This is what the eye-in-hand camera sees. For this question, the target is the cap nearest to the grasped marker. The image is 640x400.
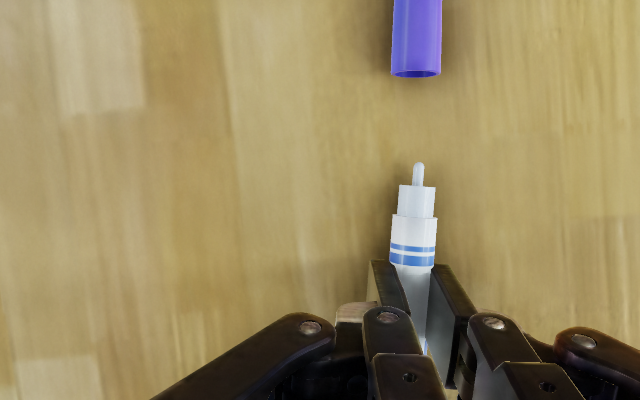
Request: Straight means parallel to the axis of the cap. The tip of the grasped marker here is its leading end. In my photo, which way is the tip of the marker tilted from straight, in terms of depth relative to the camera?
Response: Away from the camera
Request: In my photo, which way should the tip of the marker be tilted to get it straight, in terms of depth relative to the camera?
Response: Toward the camera
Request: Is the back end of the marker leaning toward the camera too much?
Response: Yes
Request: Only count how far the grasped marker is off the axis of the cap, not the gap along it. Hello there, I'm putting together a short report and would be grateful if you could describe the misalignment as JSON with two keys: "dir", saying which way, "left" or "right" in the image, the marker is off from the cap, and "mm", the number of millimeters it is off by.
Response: {"dir": "right", "mm": 2.2}
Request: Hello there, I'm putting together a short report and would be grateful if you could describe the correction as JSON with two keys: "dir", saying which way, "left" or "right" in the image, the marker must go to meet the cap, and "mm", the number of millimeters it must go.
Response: {"dir": "left", "mm": 2.2}
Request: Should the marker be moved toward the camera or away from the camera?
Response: toward the camera
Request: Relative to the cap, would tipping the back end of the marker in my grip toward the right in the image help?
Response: Yes
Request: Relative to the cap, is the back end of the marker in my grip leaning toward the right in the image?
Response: No
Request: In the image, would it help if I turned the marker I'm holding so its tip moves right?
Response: No
